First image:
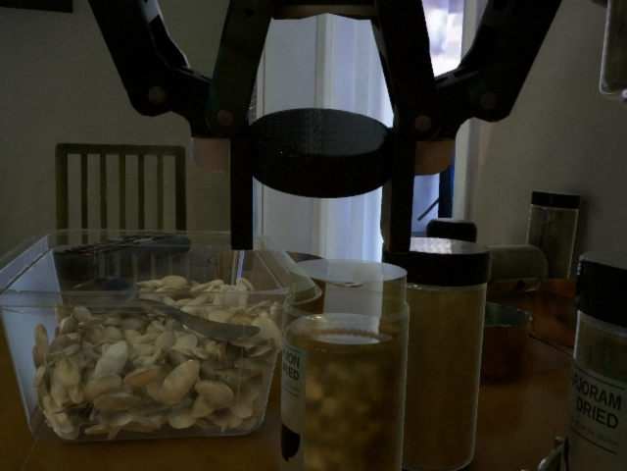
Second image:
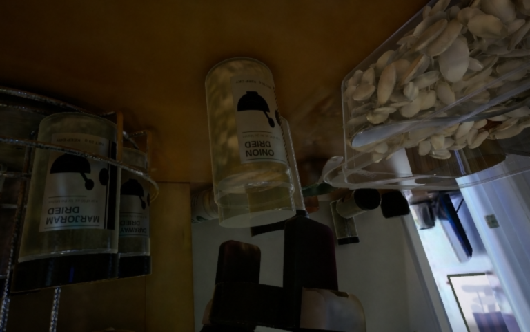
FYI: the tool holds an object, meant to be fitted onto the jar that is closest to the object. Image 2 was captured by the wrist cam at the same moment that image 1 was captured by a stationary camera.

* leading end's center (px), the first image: (319, 168)
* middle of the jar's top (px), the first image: (347, 268)
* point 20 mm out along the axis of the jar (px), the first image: (350, 209)
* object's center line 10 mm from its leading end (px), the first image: (321, 137)
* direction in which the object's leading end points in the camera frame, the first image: [-0.05, 0.88, 0.48]
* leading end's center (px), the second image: (267, 294)
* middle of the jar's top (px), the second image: (258, 220)
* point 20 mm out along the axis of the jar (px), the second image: (263, 261)
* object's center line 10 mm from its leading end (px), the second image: (264, 322)
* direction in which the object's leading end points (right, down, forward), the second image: [0.14, -0.82, 0.55]
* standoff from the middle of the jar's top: 33.5 mm
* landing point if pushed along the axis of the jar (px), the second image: (257, 214)
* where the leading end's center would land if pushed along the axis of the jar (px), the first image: (315, 273)
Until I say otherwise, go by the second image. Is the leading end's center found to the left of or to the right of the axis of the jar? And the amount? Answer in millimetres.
0.2 mm left
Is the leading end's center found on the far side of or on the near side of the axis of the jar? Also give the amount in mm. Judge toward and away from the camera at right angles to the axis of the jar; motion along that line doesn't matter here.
14.3 mm to the near side
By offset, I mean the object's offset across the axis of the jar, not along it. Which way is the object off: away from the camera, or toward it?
toward
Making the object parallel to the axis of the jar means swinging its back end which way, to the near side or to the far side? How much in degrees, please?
13° to the far side
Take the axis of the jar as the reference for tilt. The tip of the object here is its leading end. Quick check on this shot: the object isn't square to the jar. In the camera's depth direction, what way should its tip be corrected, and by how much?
Toward the camera, 13°
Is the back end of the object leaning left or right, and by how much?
Left, 16°
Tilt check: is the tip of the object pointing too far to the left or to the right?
right
